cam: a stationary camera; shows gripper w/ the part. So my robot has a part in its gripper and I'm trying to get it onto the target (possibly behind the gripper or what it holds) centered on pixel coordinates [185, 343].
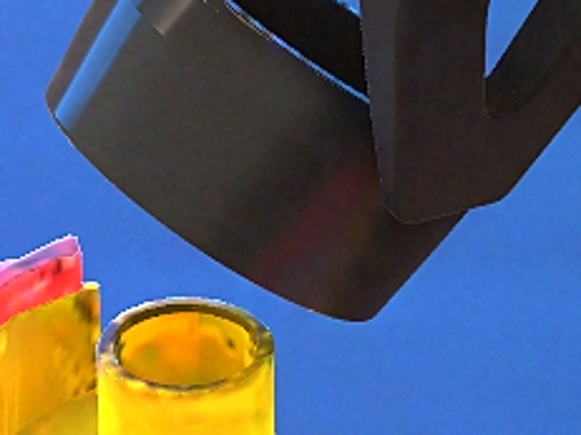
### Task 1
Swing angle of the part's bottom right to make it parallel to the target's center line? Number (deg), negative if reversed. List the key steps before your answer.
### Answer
Bottom at (210, 201)
20 mm back along its center line: (313, 54)
If it were straight, that would be at (208, 42)
The difference has a component of 105.3 px right
At about 9.26 px/mm, that's 105.3 / 9.26 = 11.4 mm
Its top leans asin(11.4 / 20) = 35° that way, so its bottom points left
=> 35
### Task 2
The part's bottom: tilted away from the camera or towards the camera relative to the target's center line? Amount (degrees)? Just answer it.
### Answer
15 degrees towards
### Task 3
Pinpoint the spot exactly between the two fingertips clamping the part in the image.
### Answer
(312, 81)
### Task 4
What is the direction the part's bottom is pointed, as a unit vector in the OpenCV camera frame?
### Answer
[-0.55, 0.80, 0.26]
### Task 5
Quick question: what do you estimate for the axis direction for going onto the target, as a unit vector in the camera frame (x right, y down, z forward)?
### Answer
[0.03, 0.85, 0.53]
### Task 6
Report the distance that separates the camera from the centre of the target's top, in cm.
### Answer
41.3 cm
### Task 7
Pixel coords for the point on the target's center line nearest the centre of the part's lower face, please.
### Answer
(182, 209)
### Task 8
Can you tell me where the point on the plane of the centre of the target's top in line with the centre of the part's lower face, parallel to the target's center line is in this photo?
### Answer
(212, 335)
